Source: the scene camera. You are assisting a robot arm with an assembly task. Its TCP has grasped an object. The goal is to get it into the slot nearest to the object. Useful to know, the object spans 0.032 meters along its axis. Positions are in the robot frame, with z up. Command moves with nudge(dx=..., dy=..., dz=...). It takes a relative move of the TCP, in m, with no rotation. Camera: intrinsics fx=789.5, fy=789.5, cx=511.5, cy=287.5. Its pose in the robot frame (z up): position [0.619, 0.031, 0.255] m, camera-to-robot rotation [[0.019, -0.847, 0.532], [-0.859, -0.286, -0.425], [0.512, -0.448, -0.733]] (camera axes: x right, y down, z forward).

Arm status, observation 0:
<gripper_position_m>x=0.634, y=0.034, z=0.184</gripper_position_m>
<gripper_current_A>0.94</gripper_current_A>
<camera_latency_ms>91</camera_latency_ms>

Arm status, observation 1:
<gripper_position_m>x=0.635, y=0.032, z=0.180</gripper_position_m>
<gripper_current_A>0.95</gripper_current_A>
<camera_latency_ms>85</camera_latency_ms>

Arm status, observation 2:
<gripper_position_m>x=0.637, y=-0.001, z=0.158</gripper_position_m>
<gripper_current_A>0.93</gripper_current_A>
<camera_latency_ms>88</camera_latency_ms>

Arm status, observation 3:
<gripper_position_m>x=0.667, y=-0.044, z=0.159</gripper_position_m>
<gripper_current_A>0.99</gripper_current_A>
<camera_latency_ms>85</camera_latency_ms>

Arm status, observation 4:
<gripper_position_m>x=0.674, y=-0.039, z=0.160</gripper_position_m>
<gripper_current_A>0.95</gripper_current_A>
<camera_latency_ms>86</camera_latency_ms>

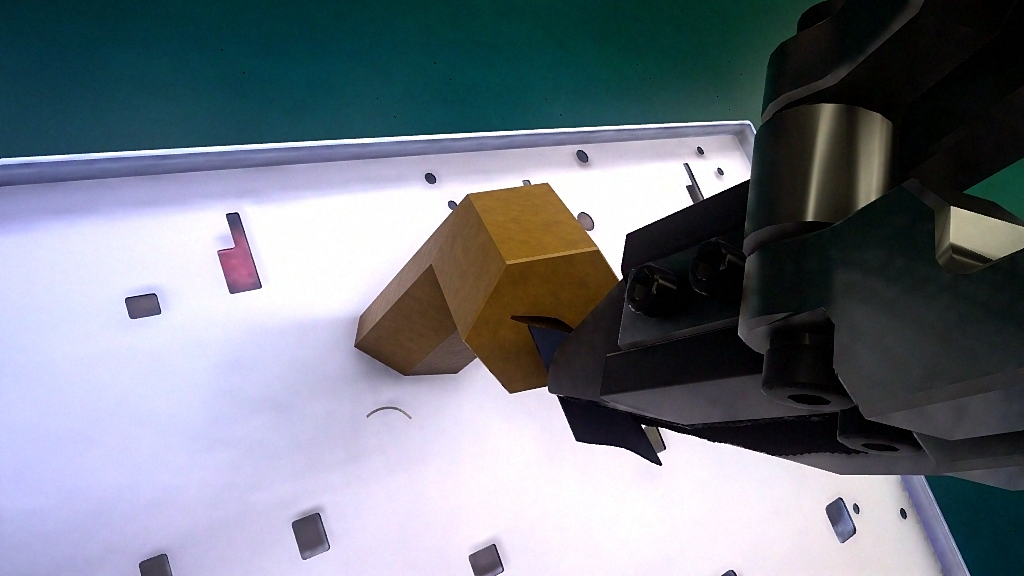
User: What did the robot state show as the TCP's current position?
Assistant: x=0.674, y=-0.039, z=0.160
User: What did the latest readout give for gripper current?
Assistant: 0.95 A
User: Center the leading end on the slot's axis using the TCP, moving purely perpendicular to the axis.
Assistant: nudge(dx=0.000, dy=0.002, dz=0.000)
